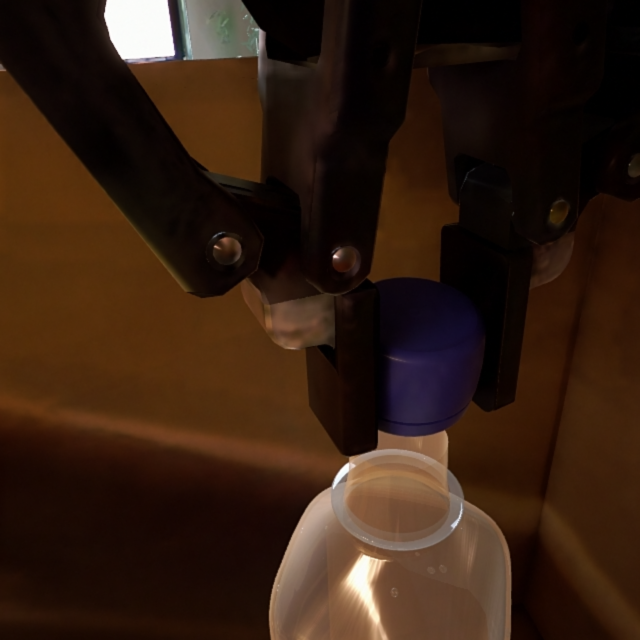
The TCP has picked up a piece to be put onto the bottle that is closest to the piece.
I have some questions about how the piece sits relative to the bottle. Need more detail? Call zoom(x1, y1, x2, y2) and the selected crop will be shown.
zoom(210, 210, 530, 530)
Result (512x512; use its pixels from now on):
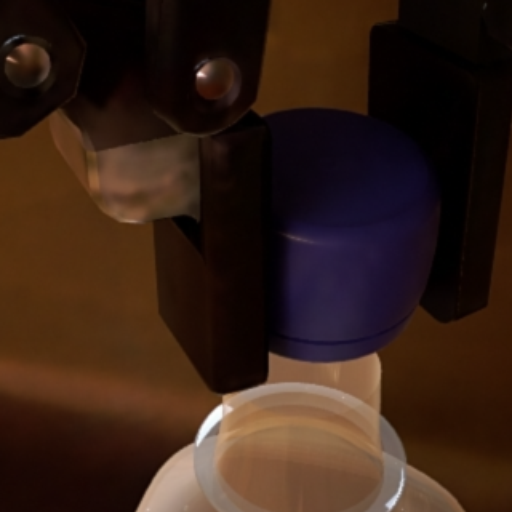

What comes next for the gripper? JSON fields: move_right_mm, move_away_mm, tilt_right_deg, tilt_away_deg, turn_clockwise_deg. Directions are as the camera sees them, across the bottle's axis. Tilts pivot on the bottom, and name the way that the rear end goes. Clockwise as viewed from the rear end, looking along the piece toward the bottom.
{"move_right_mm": -0.7, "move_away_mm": 0.3, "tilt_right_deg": -4, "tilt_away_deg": 9, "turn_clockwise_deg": 0}

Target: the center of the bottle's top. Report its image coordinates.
(302, 362)

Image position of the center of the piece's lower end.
(310, 287)

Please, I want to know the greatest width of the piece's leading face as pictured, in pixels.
211

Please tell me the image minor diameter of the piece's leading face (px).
145

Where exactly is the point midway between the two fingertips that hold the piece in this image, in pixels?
(320, 319)

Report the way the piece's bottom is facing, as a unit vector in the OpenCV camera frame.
[-0.01, 0.79, 0.61]

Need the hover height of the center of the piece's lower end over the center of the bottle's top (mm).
13.9

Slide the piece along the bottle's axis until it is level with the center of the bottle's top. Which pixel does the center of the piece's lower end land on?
(306, 364)
